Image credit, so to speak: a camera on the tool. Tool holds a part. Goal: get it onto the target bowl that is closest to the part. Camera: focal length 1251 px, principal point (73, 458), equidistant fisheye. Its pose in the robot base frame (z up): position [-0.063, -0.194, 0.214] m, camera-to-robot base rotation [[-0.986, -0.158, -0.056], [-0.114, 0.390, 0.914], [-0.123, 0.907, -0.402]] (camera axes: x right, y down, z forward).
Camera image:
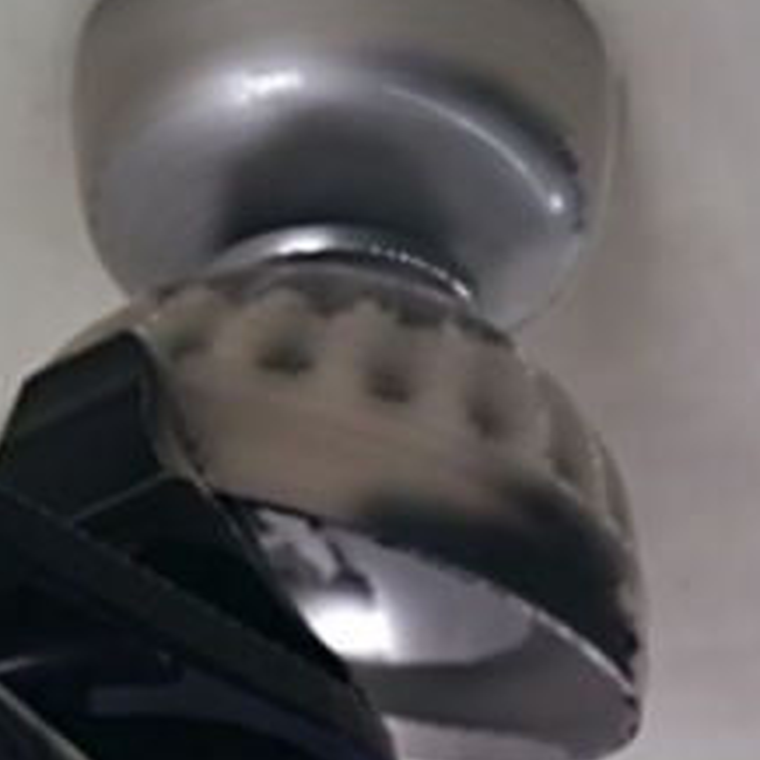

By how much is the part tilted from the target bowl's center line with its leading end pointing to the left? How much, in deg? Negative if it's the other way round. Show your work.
Leading end at (372, 357)
50 mm back along its center line: (307, 572)
If it were straight, that would be at (365, 583)
The difference has a component of 59.2 px to the left
At about 5.13 px/mm, that's 59.2 / 5.13 = 11.5 mm
Its rear end leans asin(11.5 / 50) = 13° that way, so its leading end points to the right
Answer: -13
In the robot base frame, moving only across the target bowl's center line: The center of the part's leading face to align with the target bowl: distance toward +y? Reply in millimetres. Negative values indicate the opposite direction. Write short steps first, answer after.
Move to the right ≈ -7.7 mm, along [-0.95, -0.30, 0.00]
Move away from the viewer ≈ 17.3 mm, along [-0.30, 0.95, 0.00]
y: -7.7 × -0.3 + 17.3 × 0.95 = 18.7 mm
Answer: 18.7
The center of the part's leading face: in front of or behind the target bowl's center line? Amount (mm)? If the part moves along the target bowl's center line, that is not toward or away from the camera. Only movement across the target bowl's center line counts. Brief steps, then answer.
Leading end at (372, 357), target bowl at (338, 329)
Gap along the axis ≈ 16.9 mm
Pushed straight on, it lands at (373, 289)
Its miss has a component of 40.7 px toward the viewer
Scale that way ≈ 2.35 px/mm
Offset = 40.7 / 2.35 = 17.3 mm
Answer: in front, 17.3 mm
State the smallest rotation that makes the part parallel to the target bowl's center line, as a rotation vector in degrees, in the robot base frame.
[3, -13, 0]
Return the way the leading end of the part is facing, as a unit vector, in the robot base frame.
[-0.23, -0.05, -0.97]
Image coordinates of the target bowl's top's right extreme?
(481, 333)
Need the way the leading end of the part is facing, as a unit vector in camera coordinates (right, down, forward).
[0.35, -0.87, 0.36]
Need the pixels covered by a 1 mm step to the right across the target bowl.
4.3
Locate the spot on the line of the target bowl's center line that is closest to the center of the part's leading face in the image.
(336, 394)
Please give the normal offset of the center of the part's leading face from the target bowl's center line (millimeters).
19.0 mm
